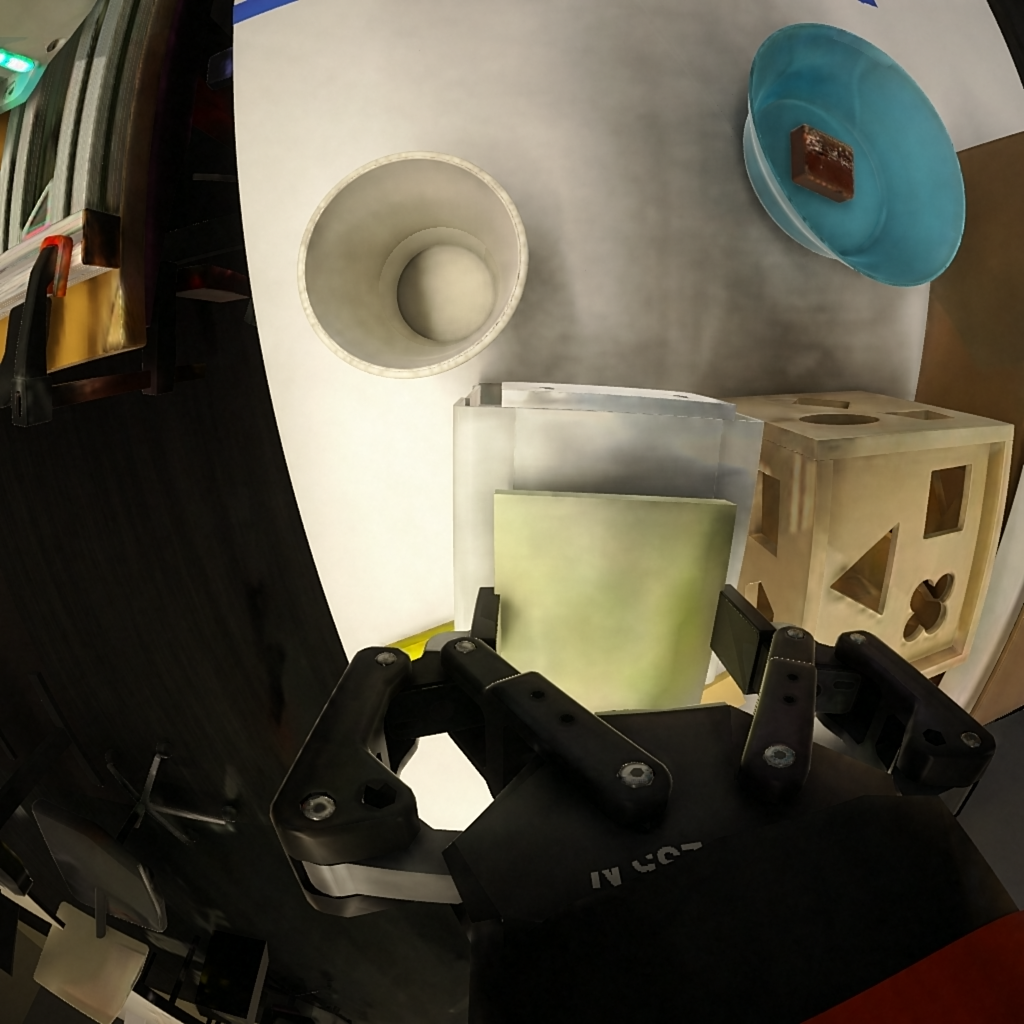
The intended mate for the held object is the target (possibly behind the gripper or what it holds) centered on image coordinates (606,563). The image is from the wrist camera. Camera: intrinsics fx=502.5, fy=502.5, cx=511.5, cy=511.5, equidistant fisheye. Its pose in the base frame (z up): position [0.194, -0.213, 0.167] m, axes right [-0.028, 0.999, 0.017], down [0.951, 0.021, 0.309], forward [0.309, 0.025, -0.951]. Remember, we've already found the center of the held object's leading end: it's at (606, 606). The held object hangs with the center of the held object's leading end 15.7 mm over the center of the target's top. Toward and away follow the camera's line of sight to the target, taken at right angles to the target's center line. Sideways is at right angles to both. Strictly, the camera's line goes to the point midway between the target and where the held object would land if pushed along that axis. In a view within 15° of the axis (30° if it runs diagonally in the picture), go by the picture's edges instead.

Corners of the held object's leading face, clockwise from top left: (495, 488), (725, 491), (690, 695), (496, 702)
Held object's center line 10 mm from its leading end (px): (612, 621)
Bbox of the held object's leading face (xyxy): [495, 488, 725, 702]
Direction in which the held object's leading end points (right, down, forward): [0.00, -0.29, 0.96]
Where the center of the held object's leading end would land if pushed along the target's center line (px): (598, 586)
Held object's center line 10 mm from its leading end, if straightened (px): (612, 621)

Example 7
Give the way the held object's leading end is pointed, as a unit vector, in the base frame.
[0.02, 0.02, -1.00]

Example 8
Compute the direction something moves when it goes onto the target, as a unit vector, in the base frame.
[0.00, 0.00, -1.00]

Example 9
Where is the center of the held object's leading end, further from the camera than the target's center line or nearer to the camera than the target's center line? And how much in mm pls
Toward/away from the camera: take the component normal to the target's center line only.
Further, 7.6 mm

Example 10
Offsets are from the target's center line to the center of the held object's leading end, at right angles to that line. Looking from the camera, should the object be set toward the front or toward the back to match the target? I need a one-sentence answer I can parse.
It should be set toward the front.

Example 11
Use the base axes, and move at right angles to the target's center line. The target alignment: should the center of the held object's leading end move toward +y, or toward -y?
+y

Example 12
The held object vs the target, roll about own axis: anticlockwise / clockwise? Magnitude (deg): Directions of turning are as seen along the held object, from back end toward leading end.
Anticlockwise, 1°

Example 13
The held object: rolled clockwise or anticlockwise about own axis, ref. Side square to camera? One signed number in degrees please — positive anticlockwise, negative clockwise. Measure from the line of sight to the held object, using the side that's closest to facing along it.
-23

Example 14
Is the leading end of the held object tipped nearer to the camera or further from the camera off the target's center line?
Further

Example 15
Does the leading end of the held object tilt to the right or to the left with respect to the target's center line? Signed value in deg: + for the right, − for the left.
0

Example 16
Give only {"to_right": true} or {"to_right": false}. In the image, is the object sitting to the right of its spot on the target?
{"to_right": false}
